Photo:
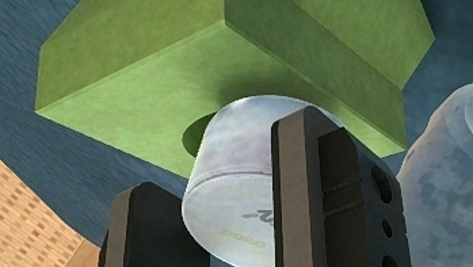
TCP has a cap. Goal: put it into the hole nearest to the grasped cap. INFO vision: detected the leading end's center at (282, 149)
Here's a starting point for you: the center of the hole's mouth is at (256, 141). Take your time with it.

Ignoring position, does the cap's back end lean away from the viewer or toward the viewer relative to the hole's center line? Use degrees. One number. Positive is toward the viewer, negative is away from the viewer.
18
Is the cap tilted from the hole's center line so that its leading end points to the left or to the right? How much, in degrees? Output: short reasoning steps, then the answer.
Leading end at (282, 149)
20 mm back along its center line: (264, 225)
If it were straight, that would be at (286, 240)
The difference has a component of 21.2 px to the left
At about 5.07 px/mm, that's 21.2 / 5.07 = 4.2 mm
Its back end leans asin(4.2 / 20) = 12° that way, so its leading end points to the right
So: 12 degrees right
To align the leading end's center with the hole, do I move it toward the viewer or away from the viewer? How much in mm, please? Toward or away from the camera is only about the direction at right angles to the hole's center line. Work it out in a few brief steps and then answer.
Leading end at (282, 149), hole at (256, 141)
Gap along the axis ≈ 8.7 mm
Pushed straight in, it lands at (280, 112)
Its miss has a component of 27.4 px toward the viewer
Scale that way ≈ 2.01 px/mm
Offset = 27.4 / 2.01 = 13.6 mm
So: 13.6 mm away
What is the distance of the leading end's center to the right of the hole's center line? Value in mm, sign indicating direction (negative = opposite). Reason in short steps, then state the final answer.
Leading end at (282, 149), hole at (256, 141)
Gap along the axis ≈ 8.7 mm
Pushed straight in, it lands at (280, 112)
Its miss has a component of 25.1 px to the right
Scale that way ≈ 4.48 px/mm
Offset = 25.1 / 4.48 = 5.6 mm
So: 5.6
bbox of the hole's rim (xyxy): [182, 105, 330, 170]
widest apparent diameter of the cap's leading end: 157 px
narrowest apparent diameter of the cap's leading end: 104 px
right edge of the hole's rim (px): (330, 138)
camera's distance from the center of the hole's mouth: 17.2 cm
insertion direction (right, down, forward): [-0.02, -0.93, 0.36]
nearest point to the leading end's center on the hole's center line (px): (257, 175)
